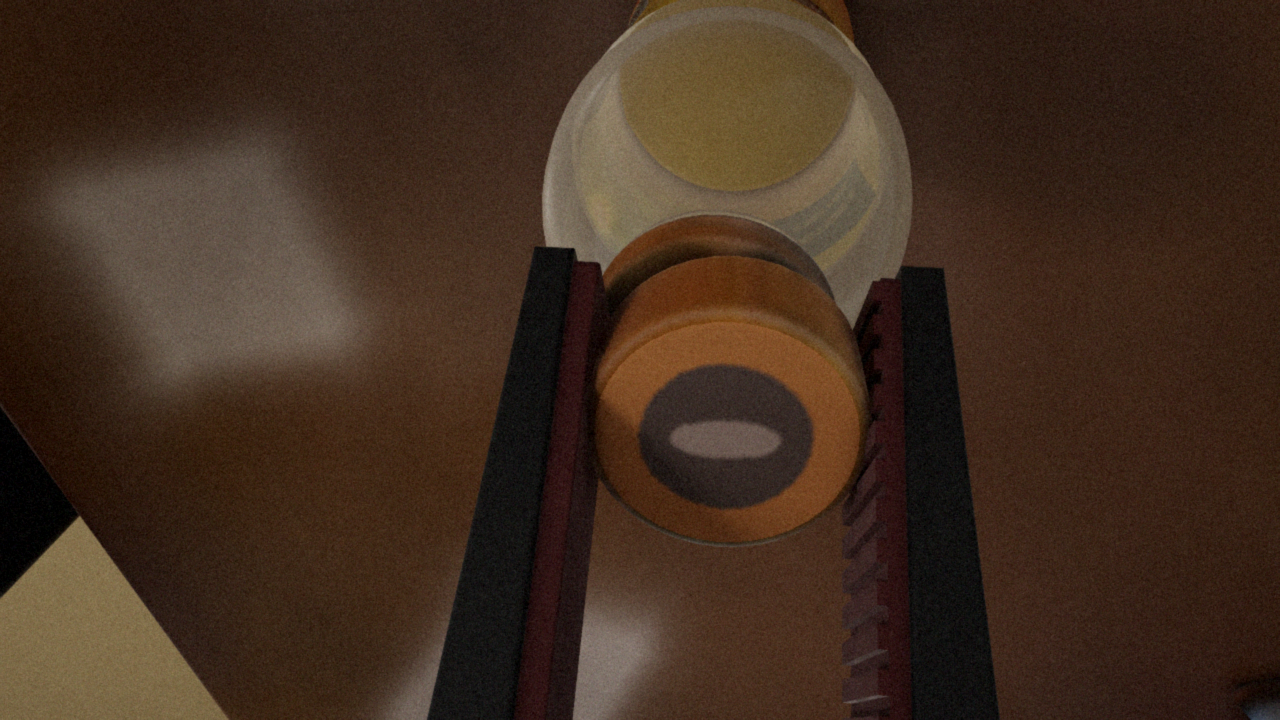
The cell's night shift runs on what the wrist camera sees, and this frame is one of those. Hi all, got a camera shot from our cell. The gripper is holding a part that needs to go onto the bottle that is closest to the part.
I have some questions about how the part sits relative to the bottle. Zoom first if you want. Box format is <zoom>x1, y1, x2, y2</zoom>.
<zoom>480, 90, 1030, 640</zoom>
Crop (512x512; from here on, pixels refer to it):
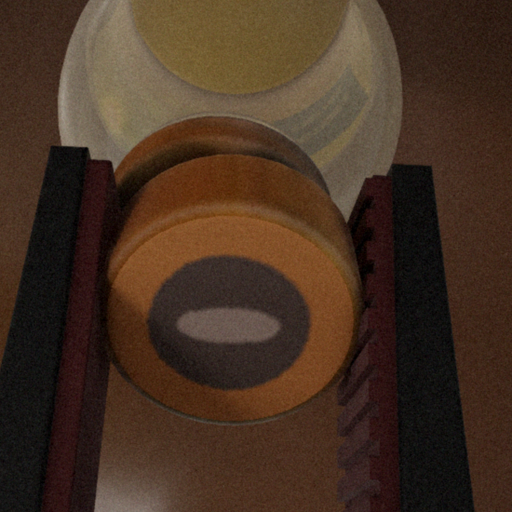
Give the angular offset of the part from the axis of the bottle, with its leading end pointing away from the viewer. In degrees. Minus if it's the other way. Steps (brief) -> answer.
Leading end at (229, 267)
10 mm back along its center line: (228, 308)
If it were straight, that would be at (227, 311)
The difference has a component of 2.8 px toward the viewer
At about 6.66 px/mm, that's 2.8 / 6.66 = 0.4 mm
Its tail end leans asin(0.4 / 10) = 2° that way, so its leading end points away from the viewer
Answer: 2
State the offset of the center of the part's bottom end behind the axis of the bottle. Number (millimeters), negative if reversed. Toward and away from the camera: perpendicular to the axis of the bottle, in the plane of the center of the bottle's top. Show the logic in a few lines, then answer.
Leading end at (229, 267), bottle at (214, 243)
Gap along the axis ≈ 11.1 mm
Pushed straight on, it lands at (232, 225)
Its miss has a component of 19.2 px toward the viewer
Scale that way ≈ 5.94 px/mm
Offset = 19.2 / 5.94 = 3.2 mm
Answer: -3.2
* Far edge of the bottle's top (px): (208, 334)
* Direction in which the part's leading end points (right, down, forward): [0.10, -0.49, 0.87]
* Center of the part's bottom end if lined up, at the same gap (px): (210, 286)
